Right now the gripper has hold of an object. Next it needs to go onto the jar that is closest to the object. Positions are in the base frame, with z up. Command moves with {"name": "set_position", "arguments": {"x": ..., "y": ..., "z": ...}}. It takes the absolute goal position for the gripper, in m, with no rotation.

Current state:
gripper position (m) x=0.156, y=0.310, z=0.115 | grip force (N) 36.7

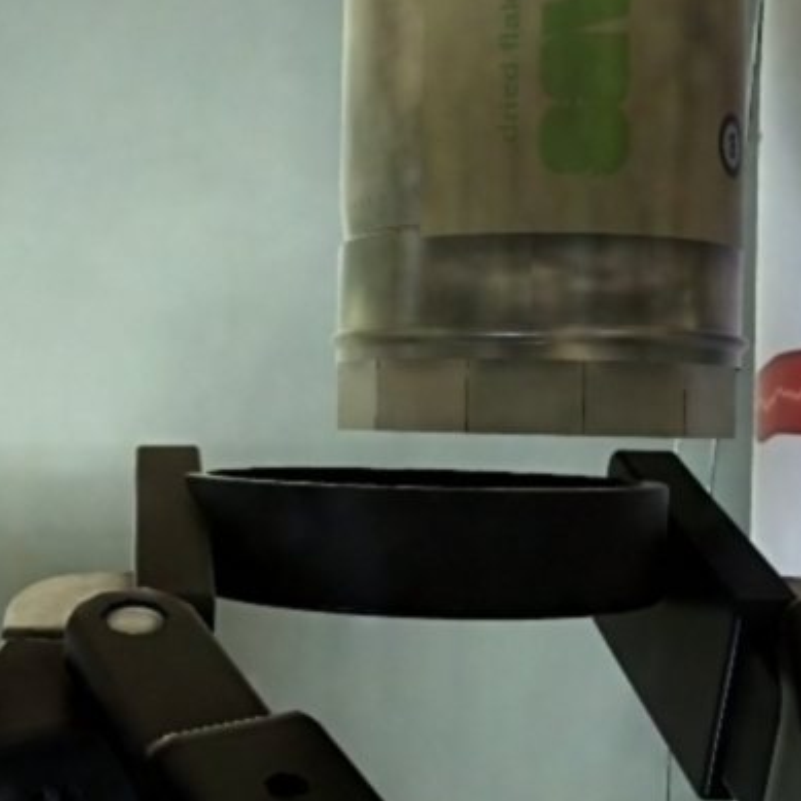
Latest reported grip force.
36.7 N
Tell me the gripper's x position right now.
0.156 m
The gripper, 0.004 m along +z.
{"name": "set_position", "arguments": {"x": 0.156, "y": 0.310, "z": 0.119}}
